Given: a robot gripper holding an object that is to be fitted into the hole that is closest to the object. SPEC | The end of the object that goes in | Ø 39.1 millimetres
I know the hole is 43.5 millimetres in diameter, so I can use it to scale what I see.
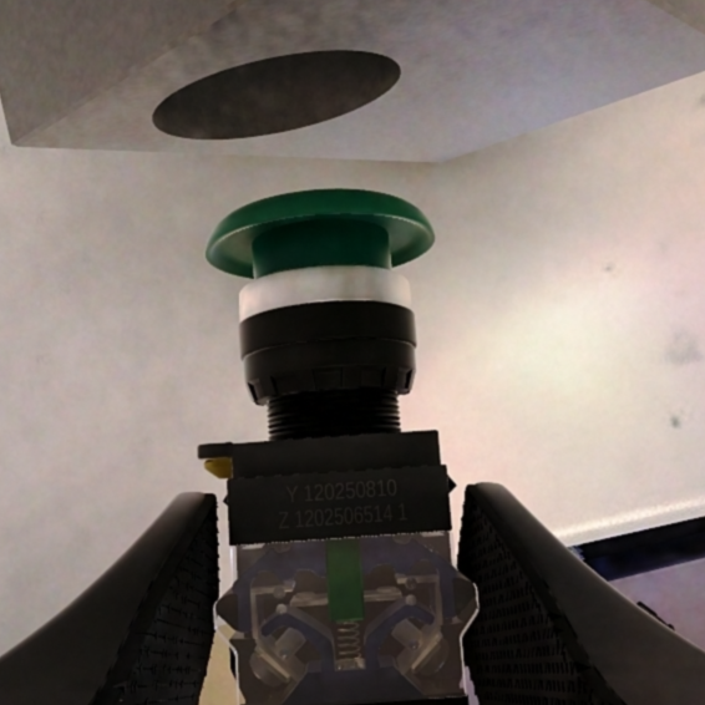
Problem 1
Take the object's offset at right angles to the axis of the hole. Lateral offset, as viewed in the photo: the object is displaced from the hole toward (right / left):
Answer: Right
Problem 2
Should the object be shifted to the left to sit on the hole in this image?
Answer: Yes
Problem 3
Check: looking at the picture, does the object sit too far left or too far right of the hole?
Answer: Too far right
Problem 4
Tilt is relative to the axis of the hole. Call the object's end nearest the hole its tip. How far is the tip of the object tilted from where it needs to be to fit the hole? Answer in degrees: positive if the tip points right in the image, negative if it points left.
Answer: +8.3°
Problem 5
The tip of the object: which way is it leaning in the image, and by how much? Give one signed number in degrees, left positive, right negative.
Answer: -8.3°
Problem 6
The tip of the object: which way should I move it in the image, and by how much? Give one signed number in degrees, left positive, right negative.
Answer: 8.3°
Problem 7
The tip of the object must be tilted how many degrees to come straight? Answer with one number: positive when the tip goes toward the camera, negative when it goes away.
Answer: +12.3°
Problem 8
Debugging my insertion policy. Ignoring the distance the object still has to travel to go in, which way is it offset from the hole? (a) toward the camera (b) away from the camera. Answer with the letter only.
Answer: a
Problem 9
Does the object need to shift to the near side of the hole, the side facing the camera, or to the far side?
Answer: far
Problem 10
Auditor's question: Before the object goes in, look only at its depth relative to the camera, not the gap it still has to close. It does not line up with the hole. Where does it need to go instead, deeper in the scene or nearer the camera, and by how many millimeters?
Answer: Deeper in the scene, 2 mm
